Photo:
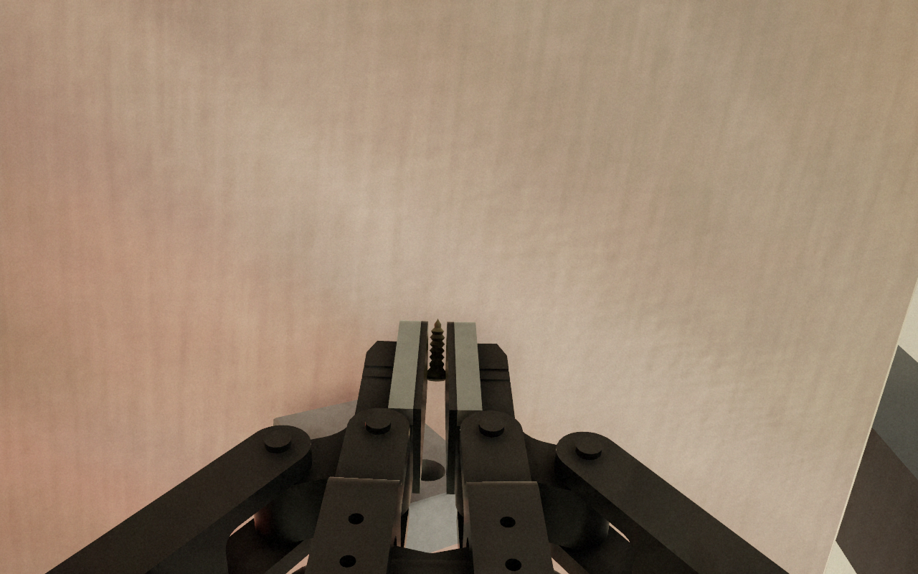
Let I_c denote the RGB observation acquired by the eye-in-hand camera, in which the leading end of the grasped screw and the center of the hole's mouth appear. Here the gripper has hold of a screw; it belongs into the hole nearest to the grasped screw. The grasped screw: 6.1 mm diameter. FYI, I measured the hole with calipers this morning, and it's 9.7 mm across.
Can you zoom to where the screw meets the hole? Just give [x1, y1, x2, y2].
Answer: [270, 260, 550, 540]
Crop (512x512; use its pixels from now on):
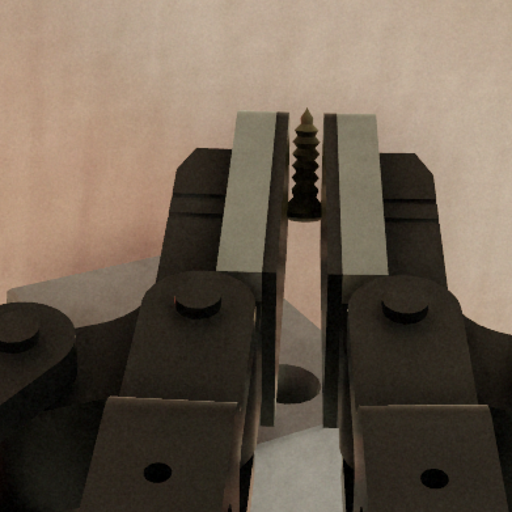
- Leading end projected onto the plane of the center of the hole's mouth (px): (287, 375)
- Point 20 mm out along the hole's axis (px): (298, 254)
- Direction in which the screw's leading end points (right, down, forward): [-0.03, 0.99, 0.10]
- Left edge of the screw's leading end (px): (280, 218)
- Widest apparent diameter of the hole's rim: 72 px
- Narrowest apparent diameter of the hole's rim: 40 px
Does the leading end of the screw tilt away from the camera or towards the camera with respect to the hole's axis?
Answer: Towards
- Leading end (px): (304, 219)
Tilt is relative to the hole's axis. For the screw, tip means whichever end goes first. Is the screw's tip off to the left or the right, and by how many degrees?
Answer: The right, 4°
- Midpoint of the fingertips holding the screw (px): (304, 202)
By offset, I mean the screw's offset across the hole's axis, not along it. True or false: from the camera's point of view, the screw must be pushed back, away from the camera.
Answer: False
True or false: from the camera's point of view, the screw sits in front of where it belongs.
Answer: False
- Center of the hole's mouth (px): (285, 383)
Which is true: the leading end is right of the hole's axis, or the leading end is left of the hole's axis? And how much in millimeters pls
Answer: 0.2 mm right
